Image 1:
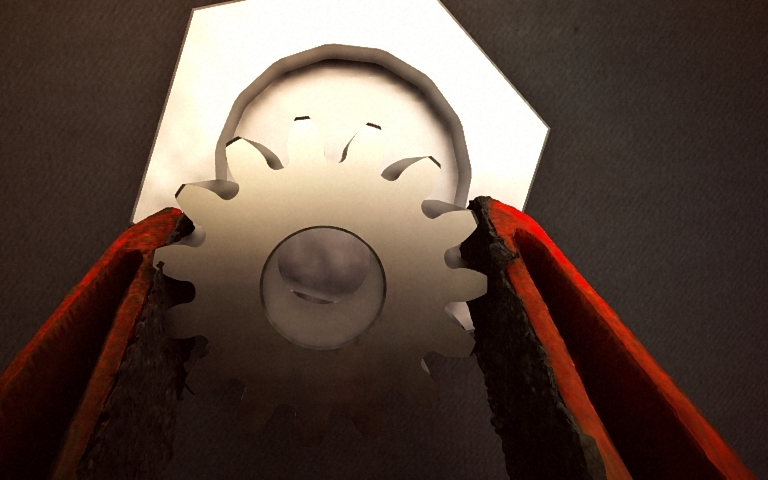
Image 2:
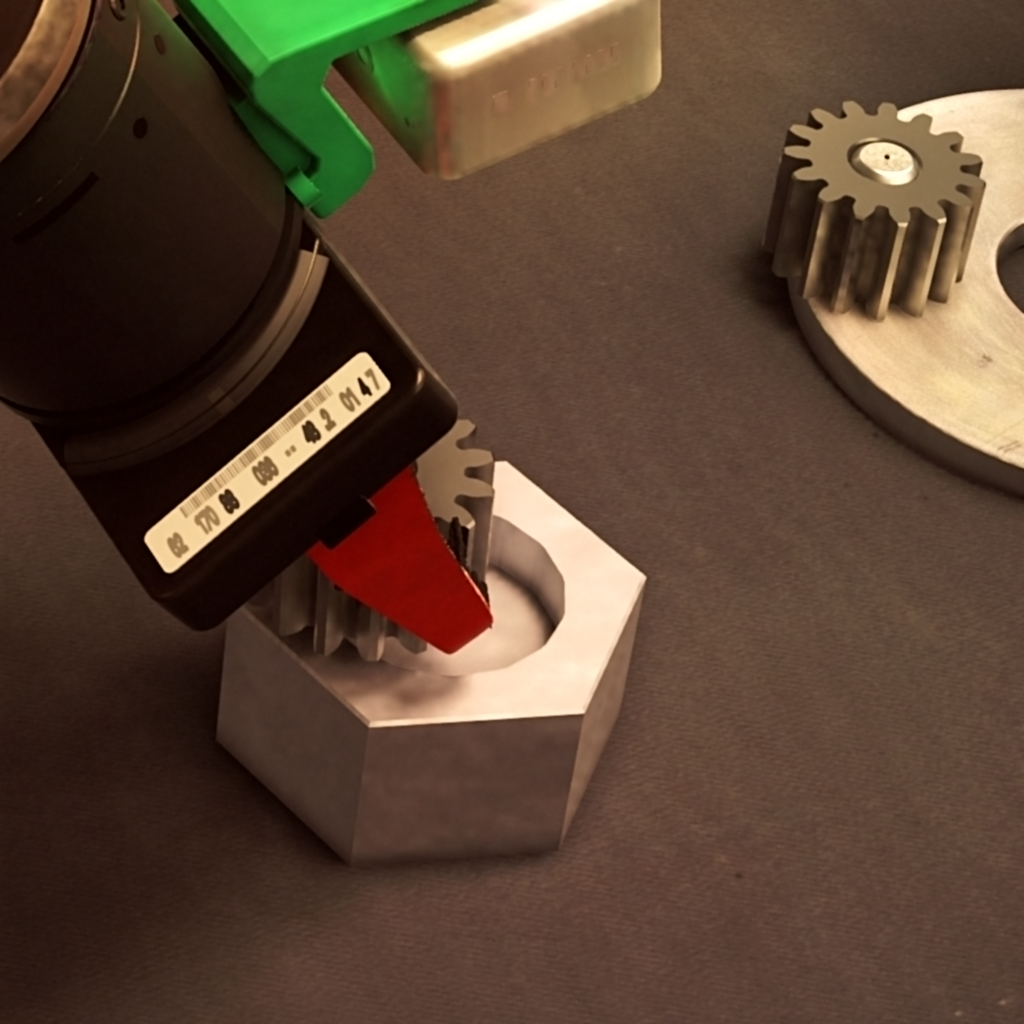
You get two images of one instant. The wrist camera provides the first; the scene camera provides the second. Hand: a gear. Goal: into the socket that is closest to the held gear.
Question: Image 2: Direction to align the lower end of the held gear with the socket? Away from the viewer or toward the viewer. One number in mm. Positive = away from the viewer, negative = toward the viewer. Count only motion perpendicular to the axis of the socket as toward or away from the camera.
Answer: 4.7

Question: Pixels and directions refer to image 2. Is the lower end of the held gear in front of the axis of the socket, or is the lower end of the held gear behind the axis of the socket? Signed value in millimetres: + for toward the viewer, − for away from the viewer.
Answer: 4.7

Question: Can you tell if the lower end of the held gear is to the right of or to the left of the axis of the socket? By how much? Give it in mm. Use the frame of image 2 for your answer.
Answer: 13.7 mm left

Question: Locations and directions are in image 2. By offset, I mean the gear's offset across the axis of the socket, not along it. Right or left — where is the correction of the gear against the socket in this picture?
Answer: Right

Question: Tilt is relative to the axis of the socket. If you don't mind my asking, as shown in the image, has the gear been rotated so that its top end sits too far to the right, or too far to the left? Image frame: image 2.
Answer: Its top end sits 2° too far to the left.

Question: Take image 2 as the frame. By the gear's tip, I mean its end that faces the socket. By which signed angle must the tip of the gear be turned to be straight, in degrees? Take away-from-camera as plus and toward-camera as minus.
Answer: -2°

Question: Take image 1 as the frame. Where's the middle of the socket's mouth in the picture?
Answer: (344, 174)

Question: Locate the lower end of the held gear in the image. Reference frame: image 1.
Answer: (324, 258)

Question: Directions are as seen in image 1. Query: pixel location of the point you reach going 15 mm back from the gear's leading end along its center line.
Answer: (323, 274)

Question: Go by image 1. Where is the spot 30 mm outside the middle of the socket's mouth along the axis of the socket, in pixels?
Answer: (349, 164)

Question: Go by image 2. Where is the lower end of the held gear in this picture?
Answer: (362, 573)

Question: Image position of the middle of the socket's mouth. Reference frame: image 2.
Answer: (440, 586)

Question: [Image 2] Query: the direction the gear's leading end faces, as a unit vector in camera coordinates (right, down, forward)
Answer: [-0.08, 0.72, 0.69]

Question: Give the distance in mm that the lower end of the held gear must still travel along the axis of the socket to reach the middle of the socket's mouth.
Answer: 4.9 mm

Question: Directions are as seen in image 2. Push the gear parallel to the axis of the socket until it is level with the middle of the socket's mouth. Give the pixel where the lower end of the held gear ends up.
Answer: (360, 593)

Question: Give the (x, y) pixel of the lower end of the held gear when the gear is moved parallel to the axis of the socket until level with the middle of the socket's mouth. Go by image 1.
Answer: (324, 255)

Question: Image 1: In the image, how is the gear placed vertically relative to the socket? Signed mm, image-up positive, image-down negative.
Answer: -14.0 mm

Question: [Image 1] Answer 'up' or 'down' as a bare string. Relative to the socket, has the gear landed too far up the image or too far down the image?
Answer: down
